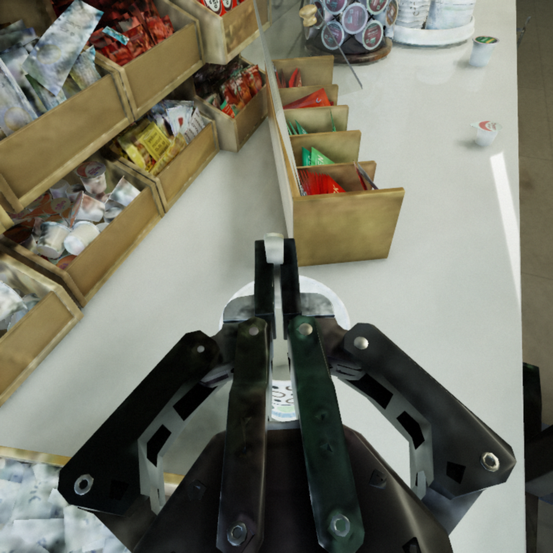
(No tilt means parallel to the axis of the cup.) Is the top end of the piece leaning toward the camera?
Yes
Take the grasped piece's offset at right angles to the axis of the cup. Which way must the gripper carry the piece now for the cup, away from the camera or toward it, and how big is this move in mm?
Toward the camera, 10.5 mm.
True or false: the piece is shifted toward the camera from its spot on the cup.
False
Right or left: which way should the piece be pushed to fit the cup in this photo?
It should be pushed to the right.
